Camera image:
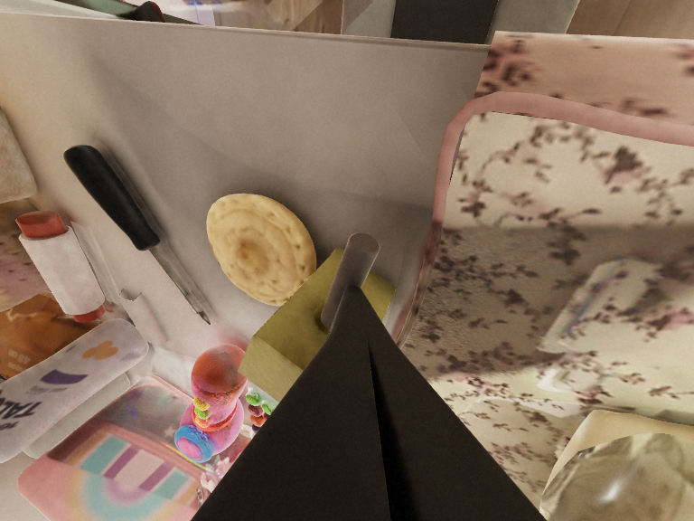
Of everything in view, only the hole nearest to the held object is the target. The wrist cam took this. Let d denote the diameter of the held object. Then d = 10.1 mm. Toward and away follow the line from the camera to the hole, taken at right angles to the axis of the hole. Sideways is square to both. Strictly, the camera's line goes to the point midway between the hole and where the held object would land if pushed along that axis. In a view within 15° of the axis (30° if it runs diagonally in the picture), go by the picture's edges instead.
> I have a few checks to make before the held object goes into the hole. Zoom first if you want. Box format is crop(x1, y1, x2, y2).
crop(300, 250, 420, 370)
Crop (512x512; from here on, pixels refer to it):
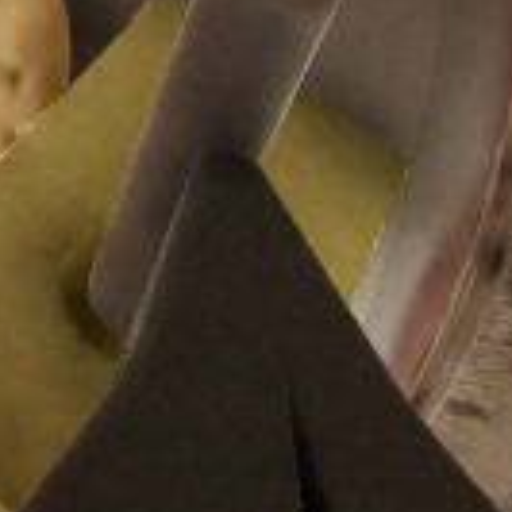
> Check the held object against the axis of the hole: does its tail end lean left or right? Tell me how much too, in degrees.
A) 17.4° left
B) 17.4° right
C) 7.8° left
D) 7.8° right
C
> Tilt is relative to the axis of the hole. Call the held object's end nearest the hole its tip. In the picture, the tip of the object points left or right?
right
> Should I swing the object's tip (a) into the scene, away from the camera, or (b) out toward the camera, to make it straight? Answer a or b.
b
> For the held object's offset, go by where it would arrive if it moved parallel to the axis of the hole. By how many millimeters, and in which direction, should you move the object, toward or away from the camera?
1.6 mm away from the camera
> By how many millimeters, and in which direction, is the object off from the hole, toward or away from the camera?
1.6 mm toward the camera
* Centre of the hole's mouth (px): (129, 297)
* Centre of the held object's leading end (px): (134, 301)
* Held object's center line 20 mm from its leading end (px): (187, 177)
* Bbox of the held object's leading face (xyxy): [84, 257, 184, 347]
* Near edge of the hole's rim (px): (92, 347)
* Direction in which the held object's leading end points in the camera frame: [-0.27, 0.69, 0.67]
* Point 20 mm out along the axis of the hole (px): (217, 179)
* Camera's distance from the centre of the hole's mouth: 11.7 cm
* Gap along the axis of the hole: 2.0 mm
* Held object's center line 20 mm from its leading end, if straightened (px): (225, 180)
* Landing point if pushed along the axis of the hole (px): (126, 311)
